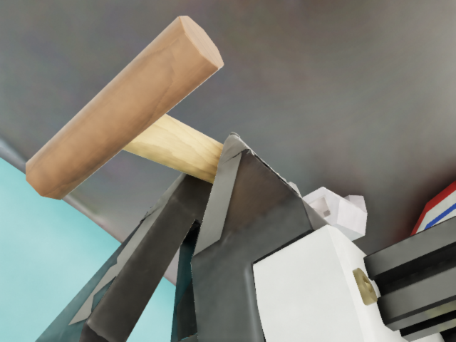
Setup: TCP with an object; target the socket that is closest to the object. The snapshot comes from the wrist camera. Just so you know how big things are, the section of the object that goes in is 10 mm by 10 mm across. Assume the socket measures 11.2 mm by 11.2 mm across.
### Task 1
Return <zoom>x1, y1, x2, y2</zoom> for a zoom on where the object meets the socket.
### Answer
<zoom>270, 150, 370, 250</zoom>
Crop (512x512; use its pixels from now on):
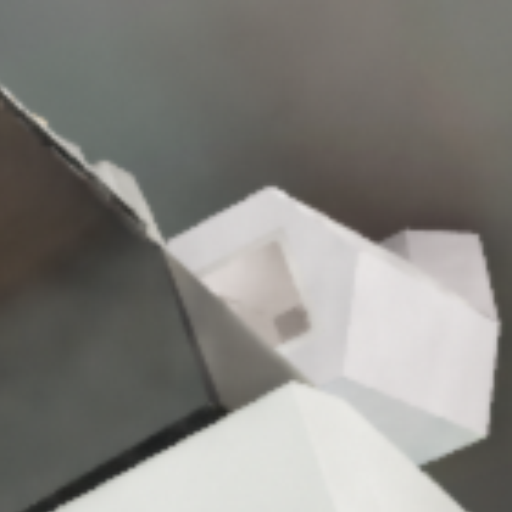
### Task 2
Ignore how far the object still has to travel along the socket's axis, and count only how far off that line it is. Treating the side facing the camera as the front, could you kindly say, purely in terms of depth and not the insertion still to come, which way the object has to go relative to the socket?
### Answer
Toward the back
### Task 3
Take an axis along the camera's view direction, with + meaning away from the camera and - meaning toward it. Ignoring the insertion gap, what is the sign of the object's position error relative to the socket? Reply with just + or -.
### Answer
-
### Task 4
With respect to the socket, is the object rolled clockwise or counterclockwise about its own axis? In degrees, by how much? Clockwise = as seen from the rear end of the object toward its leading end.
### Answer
3° counterclockwise
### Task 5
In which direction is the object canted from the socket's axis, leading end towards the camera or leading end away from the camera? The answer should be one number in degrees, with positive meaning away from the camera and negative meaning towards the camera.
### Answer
+5
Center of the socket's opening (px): [251, 305]
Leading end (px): [125, 251]
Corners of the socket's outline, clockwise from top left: [192, 283], [277, 238], [313, 328], [225, 372]
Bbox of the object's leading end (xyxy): [73, 192, 180, 310]
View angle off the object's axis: 29°
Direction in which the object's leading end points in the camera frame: [0.58, 0.26, 0.77]
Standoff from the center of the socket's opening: 32.9 mm
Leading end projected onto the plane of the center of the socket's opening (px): [282, 320]
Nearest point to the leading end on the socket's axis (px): [93, 235]
